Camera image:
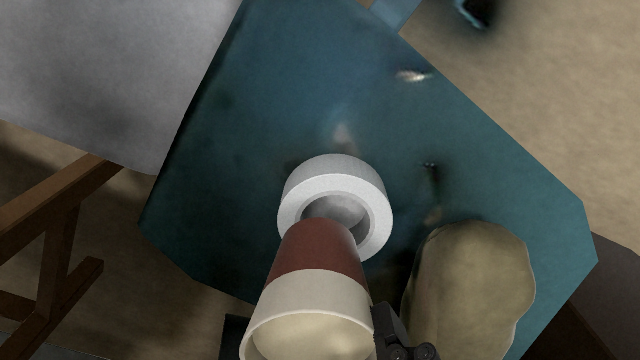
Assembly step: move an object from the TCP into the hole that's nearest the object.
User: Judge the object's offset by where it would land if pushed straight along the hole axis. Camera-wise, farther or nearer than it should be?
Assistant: Nearer
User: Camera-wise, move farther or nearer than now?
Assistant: Farther
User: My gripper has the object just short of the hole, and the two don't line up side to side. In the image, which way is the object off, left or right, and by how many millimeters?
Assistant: Left, 10.7 mm
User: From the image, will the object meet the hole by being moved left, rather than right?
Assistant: No
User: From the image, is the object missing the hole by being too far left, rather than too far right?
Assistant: Yes
